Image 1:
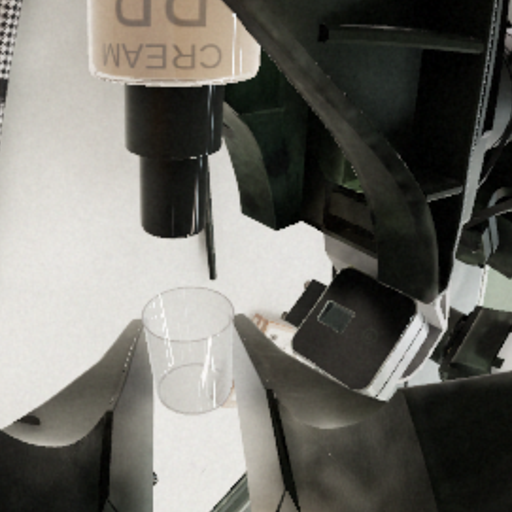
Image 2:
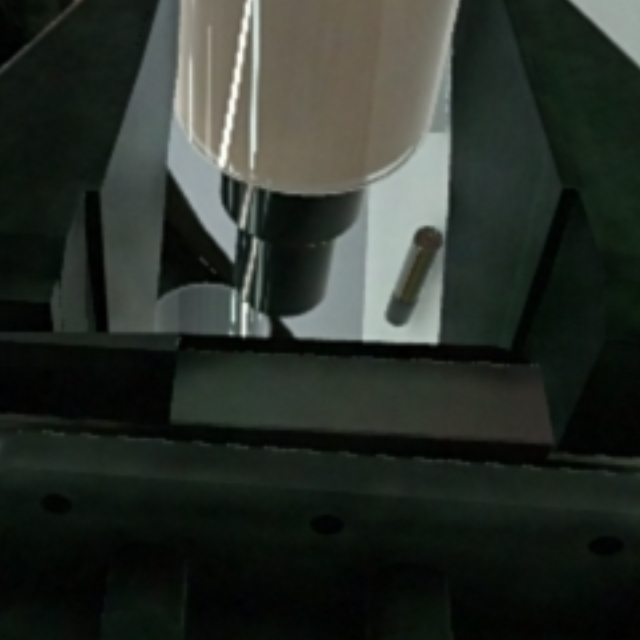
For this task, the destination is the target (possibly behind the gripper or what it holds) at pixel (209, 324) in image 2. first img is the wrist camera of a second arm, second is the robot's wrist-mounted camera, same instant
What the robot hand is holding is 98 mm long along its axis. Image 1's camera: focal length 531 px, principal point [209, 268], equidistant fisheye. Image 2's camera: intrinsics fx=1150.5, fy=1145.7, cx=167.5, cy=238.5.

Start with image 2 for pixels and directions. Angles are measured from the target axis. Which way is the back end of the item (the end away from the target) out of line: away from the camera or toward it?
Toward it

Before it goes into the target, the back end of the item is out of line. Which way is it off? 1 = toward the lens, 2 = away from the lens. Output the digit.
1

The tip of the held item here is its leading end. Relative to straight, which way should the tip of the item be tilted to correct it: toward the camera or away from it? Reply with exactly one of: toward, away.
toward

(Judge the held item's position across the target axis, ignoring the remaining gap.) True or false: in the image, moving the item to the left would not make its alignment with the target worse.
True

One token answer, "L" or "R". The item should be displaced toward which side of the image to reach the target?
L

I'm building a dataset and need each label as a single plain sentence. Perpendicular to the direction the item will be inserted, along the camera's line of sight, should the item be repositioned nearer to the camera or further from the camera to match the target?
It should be repositioned further from the camera.

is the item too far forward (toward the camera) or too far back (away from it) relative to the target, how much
too far forward, 5.6 mm

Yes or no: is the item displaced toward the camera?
Yes
